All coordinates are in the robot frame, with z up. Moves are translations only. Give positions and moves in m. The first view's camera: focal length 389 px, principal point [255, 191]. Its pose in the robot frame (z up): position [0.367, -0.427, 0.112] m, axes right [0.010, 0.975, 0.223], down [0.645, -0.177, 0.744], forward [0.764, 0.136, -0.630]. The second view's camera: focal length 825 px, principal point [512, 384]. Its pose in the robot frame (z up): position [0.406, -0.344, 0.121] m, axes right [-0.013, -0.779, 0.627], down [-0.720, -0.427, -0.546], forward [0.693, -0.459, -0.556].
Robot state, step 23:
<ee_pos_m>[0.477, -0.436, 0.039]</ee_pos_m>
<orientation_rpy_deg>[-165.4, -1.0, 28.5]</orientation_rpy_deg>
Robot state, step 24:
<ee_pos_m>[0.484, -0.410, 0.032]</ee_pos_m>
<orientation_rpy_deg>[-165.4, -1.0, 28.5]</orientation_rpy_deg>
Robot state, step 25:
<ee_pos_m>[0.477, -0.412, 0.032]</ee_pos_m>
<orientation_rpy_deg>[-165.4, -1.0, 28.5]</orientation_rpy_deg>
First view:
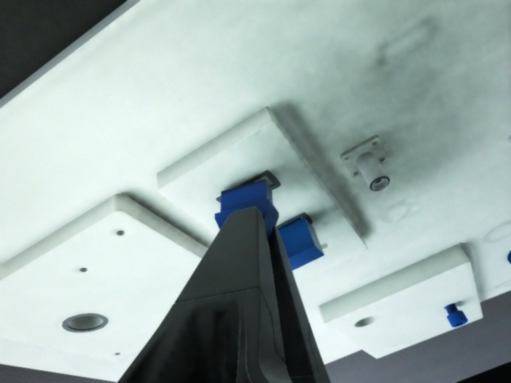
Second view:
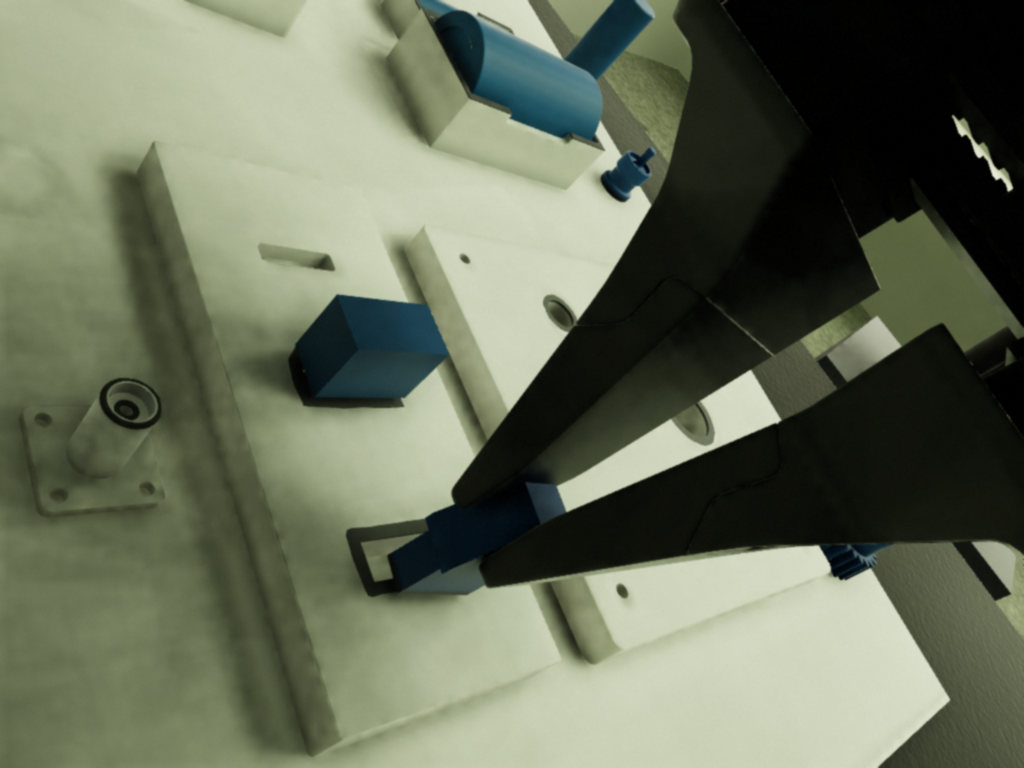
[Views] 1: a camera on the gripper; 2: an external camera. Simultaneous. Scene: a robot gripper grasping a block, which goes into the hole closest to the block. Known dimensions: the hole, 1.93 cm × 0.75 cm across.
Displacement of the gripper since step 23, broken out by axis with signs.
[0.000, 0.024, -0.007]
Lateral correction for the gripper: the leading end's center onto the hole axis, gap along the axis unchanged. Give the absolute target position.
[0.482, -0.410, 0.032]
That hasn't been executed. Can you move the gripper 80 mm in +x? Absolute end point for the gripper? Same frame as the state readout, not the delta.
[0.557, -0.412, 0.032]
